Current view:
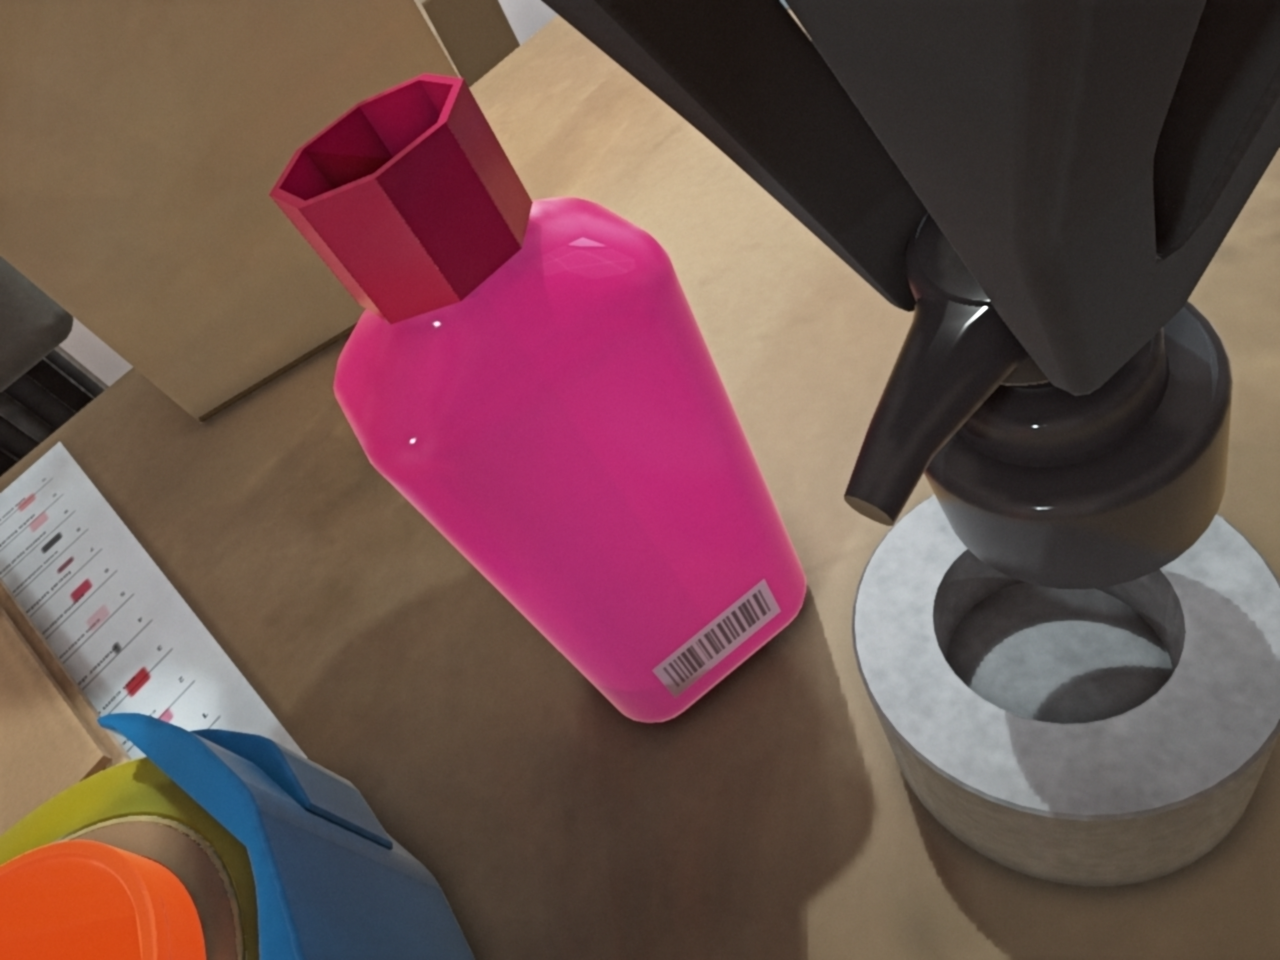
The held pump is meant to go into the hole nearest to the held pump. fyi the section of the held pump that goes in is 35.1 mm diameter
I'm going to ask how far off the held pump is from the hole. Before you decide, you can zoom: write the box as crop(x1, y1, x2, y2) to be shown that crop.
crop(710, 310, 1280, 880)
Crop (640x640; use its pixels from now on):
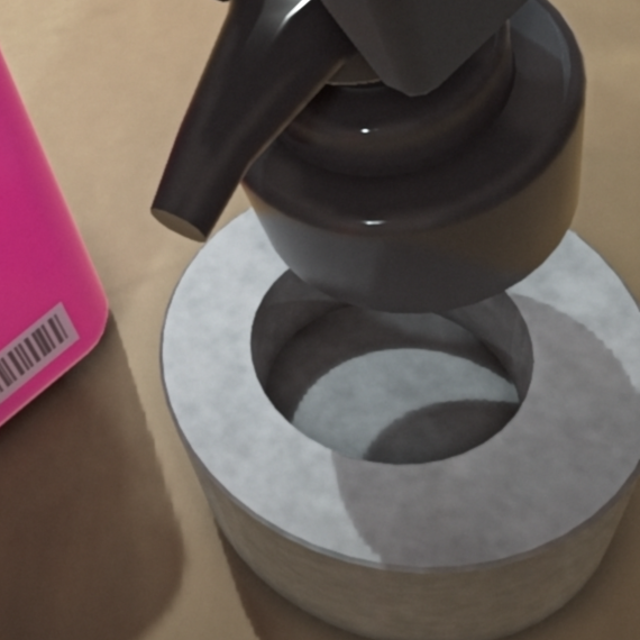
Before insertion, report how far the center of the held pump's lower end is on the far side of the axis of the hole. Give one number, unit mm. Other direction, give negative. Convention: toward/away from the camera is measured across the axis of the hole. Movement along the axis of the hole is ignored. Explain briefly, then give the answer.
Bottom at [405, 180], hole at [382, 342]
Gap along the axis ≈ 29.1 mm
Pushed straight in, it lands at [406, 302]
Its miss has a component of 41.4 px away from the camera
Scale that way ≈ 6.04 px/mm
Offset = 41.4 / 6.04 = 6.9 mm
=> 6.9
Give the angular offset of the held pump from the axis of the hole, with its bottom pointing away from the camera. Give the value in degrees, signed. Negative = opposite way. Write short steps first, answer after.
If it were straight, the held pump would be seen about 38° from end-on
It's seen about 29° from end-on
Its top leans 38 - 29 = 9° towards the camera, so its bottom points away from the camera
=> 9
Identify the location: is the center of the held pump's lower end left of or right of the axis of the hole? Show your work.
Bottom at [405, 180], hole at [382, 342]
Gap along the axis ≈ 29.1 mm
Pushed straight in, it lands at [406, 302]
Its miss has a component of 25.1 px right
Scale that way ≈ 7.77 px/mm
Offset = 25.1 / 7.77 = 3.2 mm
=> Right
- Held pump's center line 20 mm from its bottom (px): [385, 92]
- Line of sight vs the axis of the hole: 29°
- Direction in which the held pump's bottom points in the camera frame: [0.50, 0.47, 0.73]
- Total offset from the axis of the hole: 7.6 mm
